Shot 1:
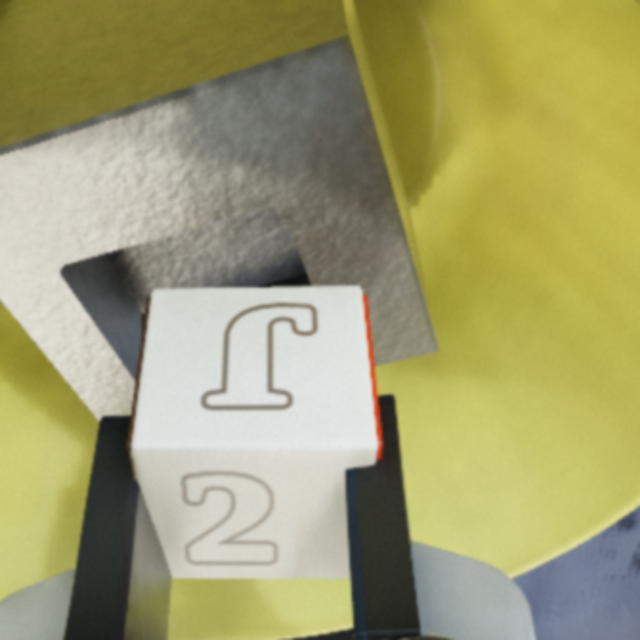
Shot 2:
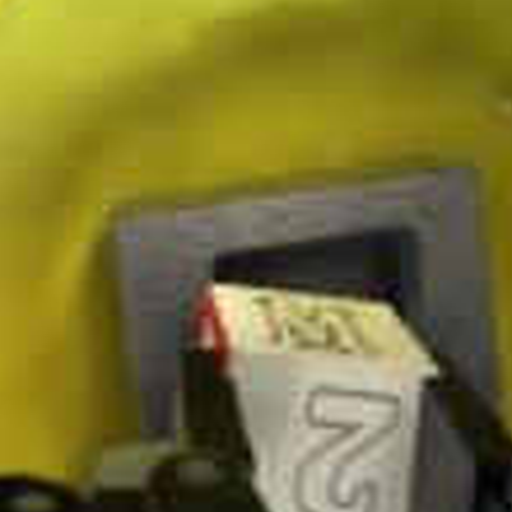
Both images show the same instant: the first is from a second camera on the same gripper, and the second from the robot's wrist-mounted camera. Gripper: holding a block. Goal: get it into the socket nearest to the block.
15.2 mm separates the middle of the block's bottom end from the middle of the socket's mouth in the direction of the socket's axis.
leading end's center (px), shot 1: (257, 358)
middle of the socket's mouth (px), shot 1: (202, 308)
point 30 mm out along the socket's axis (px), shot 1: (207, 461)
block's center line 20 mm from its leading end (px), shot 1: (255, 460)
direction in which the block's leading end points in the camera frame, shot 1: [0.05, -0.72, 0.69]
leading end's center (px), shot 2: (284, 376)
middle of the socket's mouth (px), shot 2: (324, 336)
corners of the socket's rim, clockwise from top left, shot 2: (208, 254), (415, 223), (438, 415), (235, 445)
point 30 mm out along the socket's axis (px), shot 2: (355, 375)
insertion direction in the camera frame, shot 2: [0.01, -0.15, 0.99]
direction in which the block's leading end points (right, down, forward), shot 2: [-0.04, -0.28, 0.96]
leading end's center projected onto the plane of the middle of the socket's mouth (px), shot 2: (273, 356)
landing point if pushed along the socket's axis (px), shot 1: (252, 284)

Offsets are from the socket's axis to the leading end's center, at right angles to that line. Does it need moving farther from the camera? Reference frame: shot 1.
Yes.

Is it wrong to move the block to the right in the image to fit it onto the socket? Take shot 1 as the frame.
Yes

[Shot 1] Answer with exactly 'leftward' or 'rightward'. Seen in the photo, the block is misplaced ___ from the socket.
rightward

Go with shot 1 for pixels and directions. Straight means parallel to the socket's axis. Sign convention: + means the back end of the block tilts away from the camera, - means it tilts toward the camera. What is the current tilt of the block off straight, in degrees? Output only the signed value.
-7.2

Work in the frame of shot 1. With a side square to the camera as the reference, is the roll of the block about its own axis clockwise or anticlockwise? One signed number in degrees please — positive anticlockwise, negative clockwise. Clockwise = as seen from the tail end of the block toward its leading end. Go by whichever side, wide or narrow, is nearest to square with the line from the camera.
2.2

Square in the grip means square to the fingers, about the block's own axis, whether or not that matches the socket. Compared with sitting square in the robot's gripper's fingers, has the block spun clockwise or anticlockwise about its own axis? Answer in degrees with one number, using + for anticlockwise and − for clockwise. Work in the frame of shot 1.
-7.0

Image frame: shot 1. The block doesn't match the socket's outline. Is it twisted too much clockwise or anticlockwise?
clockwise

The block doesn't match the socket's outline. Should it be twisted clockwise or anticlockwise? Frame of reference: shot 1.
anticlockwise

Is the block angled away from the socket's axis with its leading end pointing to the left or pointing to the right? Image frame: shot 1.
right

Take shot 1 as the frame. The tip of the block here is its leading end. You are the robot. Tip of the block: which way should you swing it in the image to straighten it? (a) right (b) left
b

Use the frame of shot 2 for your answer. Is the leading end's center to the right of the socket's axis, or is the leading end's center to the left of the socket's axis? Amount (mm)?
9.0 mm left

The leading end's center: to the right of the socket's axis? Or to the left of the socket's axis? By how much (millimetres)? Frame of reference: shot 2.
9.0 mm left
